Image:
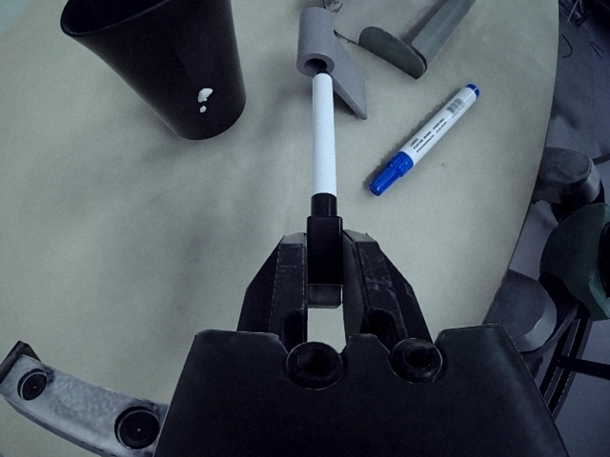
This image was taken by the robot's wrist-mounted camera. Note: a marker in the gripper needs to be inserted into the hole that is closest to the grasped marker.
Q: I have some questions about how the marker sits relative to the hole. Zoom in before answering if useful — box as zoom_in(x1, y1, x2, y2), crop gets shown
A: zoom_in(250, 30, 360, 140)
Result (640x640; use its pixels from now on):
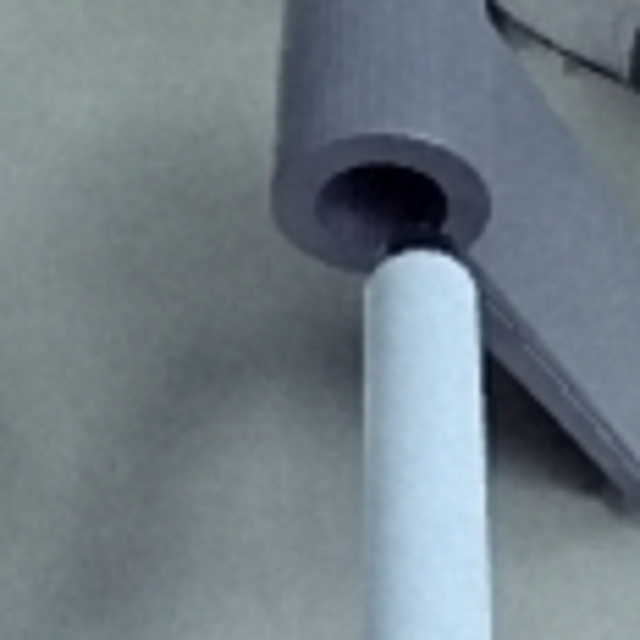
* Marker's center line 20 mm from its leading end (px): (422, 408)
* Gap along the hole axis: 7.5 mm
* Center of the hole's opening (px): (381, 207)
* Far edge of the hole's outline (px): (381, 249)
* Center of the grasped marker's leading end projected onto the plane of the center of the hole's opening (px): (419, 192)
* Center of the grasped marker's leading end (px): (419, 254)
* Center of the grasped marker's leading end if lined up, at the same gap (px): (380, 268)
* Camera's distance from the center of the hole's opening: 16.2 cm
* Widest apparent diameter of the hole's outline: 134 px
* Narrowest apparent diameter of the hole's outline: 85 px
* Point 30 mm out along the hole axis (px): (377, 478)
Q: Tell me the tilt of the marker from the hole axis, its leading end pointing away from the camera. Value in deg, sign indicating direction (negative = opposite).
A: 11
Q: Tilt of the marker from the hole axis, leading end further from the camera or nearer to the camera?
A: Further
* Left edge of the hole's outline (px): (314, 207)
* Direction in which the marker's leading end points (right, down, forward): [0.02, -0.93, 0.37]
